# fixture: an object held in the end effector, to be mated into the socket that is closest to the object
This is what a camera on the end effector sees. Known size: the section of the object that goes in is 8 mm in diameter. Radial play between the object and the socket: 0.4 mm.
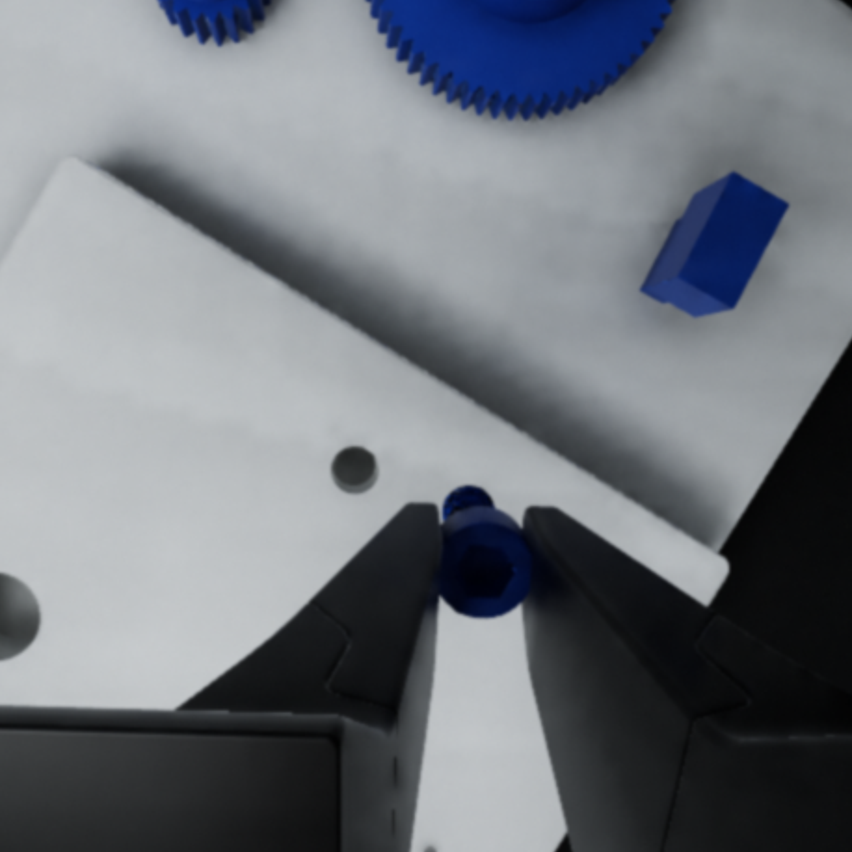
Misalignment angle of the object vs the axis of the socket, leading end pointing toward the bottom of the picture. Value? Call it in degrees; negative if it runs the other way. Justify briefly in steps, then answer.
Leading end at [467, 509]
20 mm back along its center line: [478, 550]
If it were straight, that would be at [492, 529]
The difference has a component of 21.0 px toward the bottom of the picture
At about 7.54 px/mm, that's 21.0 / 7.54 = 2.8 mm
Its tail end leans asin(2.8 / 20) = 8° that way, so its leading end points toward the top of the picture
Answer: -8
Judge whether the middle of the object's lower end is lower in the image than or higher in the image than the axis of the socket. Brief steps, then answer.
Leading end at [467, 509], socket at [355, 469]
Gap along the axis ≈ 31.6 mm
Pushed straight in, it lands at [441, 487]
Its miss has a component of 18.4 px toward the bottom of the picture
Scale that way ≈ 5.19 px/mm
Offset = 18.4 / 5.19 = 3.5 mm
Answer: lower
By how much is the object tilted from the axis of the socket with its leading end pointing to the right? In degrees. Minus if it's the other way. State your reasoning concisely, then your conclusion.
Leading end at [467, 509]
20 mm back along its center line: [478, 550]
If it were straight, that would be at [492, 529]
The difference has a component of 12.9 px to the left
At about 7.53 px/mm, that's 12.9 / 7.53 = 1.7 mm
Its tail end leans asin(1.7 / 20) = 5° that way, so its leading end points to the right
Answer: 5
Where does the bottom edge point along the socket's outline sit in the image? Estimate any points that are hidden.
[355, 493]
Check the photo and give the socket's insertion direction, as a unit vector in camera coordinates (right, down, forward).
[-0.08, -0.08, 0.99]
